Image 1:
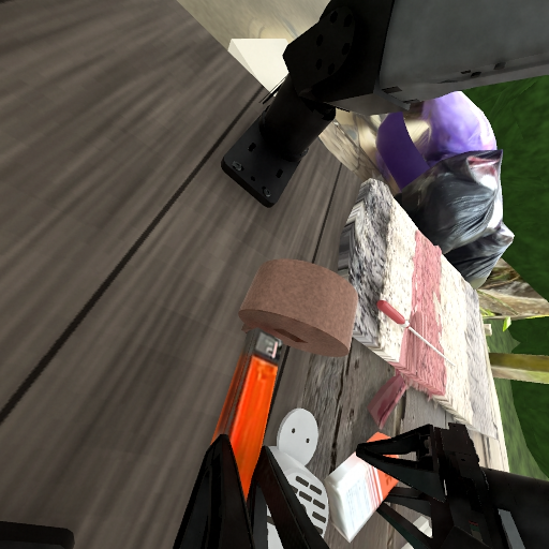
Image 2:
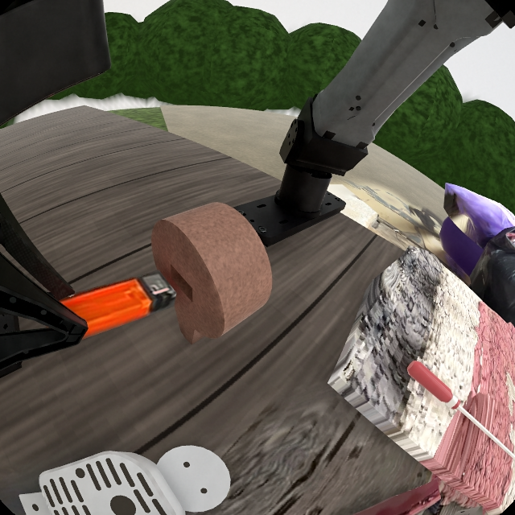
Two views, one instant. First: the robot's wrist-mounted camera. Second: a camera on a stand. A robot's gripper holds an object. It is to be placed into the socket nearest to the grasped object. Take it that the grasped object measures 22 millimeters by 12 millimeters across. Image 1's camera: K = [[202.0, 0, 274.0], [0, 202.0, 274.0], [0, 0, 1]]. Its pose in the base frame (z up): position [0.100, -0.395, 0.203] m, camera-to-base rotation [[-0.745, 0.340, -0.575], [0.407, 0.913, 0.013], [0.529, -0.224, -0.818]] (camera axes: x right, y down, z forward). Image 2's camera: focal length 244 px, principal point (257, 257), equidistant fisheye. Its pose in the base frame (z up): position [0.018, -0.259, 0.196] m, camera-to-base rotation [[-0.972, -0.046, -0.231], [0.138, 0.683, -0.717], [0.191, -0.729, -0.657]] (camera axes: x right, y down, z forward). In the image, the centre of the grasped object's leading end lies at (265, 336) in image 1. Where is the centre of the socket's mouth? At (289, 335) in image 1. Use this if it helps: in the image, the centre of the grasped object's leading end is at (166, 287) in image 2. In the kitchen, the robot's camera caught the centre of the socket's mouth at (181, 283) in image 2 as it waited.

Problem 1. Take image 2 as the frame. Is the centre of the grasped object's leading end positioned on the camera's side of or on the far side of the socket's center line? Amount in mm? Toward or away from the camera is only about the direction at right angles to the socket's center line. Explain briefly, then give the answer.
Image 2: leading end at (166, 287), socket at (181, 283)
Image 1: leading end at (265, 336), socket at (289, 335)
Let g be the gap along the axis, d the offset away from image 2's camera, and s the offset downward in image 2
s ≈ -1.5 mm
In image 2 it looks 10.1 mm out along the axis: 0.94 g + 0.34 d = 10.1
In image 1 it looks -15.6 mm across the axis (right is positive): -0.95 d + 0.32 s = -15.6
Solving: g = 5.0 mm, d = 15.9 mm
=> 15.9 mm to the far side
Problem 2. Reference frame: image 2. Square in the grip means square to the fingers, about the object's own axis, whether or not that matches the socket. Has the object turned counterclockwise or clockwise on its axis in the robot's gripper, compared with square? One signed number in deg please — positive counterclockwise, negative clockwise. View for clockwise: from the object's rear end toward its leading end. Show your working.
Across its leading end, its midline runs from (157, 276) to (175, 299)
Square in the fingers, that would run from (157, 276) to (175, 299)
So it's rolled about 0°
=> 0
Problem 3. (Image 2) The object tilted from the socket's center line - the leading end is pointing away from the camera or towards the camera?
Away
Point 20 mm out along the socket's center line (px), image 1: (279, 366)
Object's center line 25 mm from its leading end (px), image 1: (255, 374)
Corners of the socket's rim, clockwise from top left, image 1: (271, 328), (282, 328), (308, 343), (296, 342)
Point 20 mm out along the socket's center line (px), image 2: (151, 298)
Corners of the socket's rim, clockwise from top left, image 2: (170, 263), (192, 288), (192, 302), (171, 278)
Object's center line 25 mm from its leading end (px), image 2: (130, 299)
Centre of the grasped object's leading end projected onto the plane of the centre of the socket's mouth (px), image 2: (172, 284)
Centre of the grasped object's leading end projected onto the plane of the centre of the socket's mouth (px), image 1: (268, 329)
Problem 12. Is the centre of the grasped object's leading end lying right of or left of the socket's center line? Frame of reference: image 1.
Left
